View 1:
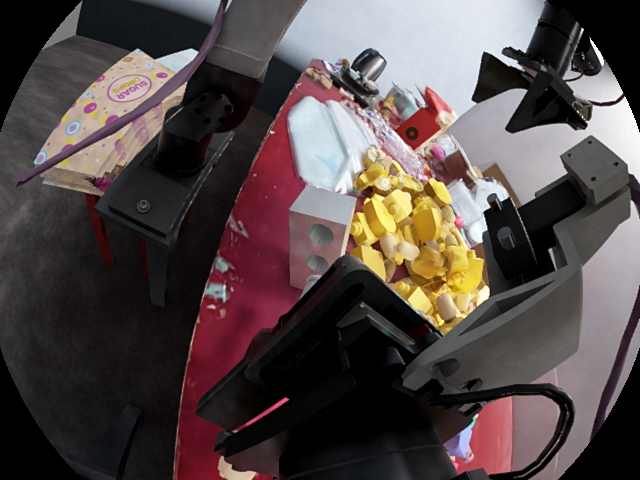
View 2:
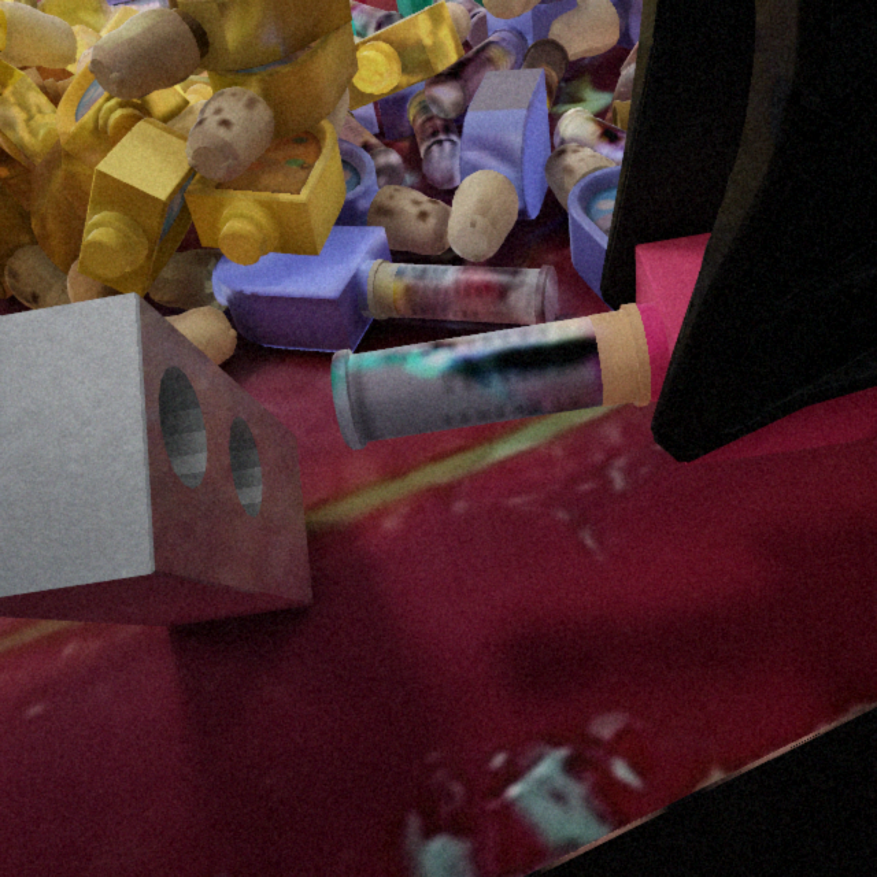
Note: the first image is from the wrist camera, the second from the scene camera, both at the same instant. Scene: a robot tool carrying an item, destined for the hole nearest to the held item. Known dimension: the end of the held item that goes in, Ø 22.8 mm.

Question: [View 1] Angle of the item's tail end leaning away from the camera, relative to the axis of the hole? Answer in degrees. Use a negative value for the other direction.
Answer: -0.3
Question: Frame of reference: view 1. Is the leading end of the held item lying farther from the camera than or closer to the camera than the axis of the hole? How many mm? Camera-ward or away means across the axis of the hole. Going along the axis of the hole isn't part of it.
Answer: 7.8 mm closer
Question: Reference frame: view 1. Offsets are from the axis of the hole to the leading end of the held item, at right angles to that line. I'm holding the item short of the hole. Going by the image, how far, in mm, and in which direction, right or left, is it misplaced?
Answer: 9.1 mm, right
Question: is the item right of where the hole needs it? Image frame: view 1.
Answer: yes
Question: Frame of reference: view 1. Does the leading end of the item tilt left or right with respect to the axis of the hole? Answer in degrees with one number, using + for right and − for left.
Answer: 0.6
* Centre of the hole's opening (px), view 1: (317, 263)
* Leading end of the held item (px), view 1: (319, 282)
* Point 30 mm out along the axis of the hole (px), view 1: (307, 286)
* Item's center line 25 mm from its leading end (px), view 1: (310, 305)
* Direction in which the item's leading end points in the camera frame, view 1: [0.31, -0.63, 0.71]
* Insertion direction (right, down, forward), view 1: [0.30, -0.64, 0.71]
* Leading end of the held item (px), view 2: (342, 400)
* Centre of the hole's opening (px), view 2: (246, 466)
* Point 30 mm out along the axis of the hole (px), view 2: (370, 446)
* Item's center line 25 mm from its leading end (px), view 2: (449, 384)
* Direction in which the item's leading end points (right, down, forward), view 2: [-0.99, 0.15, 0.08]
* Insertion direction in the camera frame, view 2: [-0.99, 0.16, 0.07]
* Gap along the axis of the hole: 25.6 mm
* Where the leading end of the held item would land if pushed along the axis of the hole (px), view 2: (234, 418)
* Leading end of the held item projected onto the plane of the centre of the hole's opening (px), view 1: (328, 262)
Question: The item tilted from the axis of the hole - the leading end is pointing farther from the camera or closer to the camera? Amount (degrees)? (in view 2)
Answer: 0.5 deg farther
